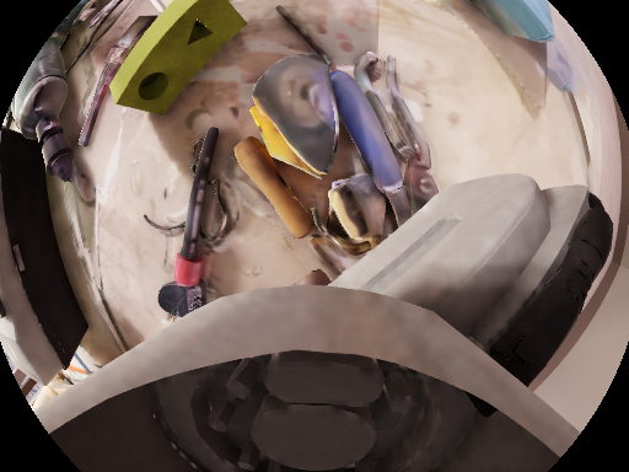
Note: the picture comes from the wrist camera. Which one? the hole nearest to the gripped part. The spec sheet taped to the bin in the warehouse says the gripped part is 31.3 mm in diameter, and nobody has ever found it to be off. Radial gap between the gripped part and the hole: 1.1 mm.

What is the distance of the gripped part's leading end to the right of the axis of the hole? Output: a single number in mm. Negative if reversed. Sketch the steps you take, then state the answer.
Leading end at (301,279), hole at (153,86)
Gap along the axis ≈ 231.4 mm
Pushed straight in, it lands at (159,82)
Its miss has a component of 7.1 px right
Scale that way ≈ 1.01 px/mm
Offset = 7.1 / 1.01 = 7.0 mm
Final answer: +7.0
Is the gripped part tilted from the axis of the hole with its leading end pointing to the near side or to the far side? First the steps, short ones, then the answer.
If it were straight, the gripped part would be seen about 98° from end-on
It's seen about 82° from end-on
Its rear end leans 98 - 82 = 16° to the near side, so its leading end points to the far side
Final answer: Far side
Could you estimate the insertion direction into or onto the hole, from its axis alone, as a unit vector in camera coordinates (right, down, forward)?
[-0.62, -0.78, -0.03]
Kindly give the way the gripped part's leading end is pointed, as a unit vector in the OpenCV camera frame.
[-0.60, -0.76, 0.25]
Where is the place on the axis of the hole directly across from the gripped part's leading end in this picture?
(294,285)
